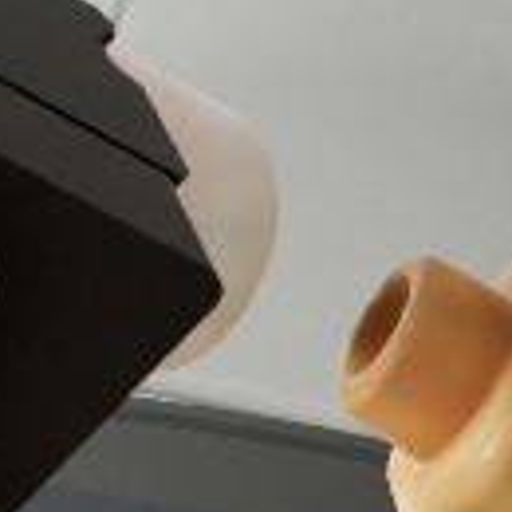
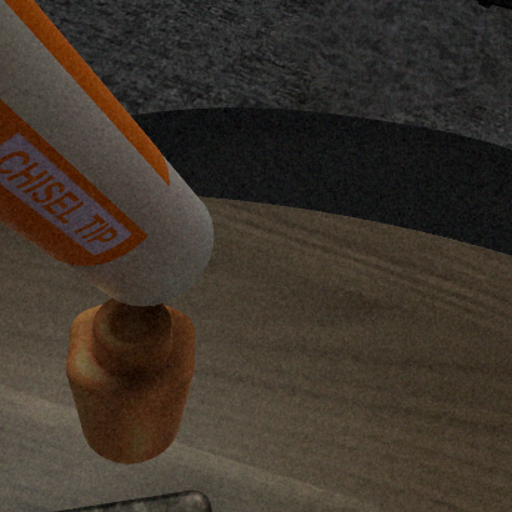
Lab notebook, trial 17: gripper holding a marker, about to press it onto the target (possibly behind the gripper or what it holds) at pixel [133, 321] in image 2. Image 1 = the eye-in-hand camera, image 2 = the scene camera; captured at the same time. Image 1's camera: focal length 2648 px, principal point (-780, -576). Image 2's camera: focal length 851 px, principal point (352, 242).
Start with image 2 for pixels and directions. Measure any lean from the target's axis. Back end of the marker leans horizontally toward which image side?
Left
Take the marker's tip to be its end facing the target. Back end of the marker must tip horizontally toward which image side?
Right
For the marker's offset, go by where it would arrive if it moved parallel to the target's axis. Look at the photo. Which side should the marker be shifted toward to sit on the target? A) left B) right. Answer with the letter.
A
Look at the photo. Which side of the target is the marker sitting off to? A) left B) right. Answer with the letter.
B
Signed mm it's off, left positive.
-2.3 mm
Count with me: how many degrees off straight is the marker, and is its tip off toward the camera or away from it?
17.1 degrees, away from the camera.
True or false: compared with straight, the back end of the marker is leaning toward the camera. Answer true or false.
true
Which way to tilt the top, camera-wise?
Away from the camera.
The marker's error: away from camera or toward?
Away from the camera.
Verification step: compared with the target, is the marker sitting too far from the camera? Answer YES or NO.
YES
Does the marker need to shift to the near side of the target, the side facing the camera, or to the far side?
near
